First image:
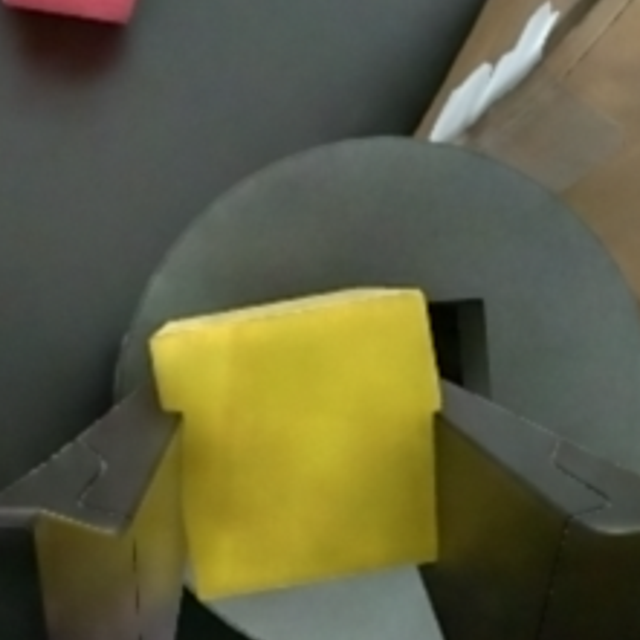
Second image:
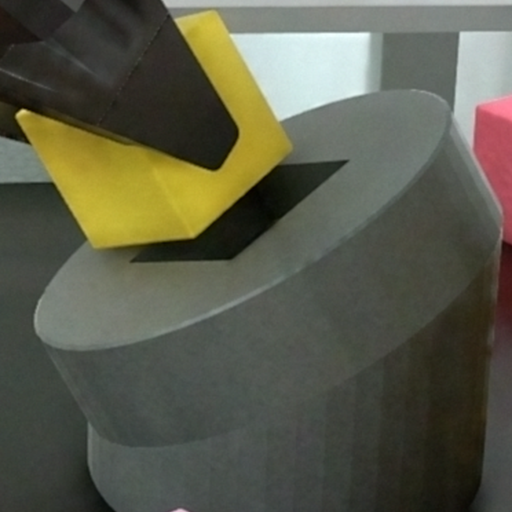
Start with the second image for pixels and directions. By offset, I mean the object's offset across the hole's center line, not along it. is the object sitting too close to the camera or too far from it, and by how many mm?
too far from the camera, 18 mm
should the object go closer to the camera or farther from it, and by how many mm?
closer to the camera, 18 mm
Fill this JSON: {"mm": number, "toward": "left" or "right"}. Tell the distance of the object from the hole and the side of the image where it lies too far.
{"mm": 7, "toward": "left"}
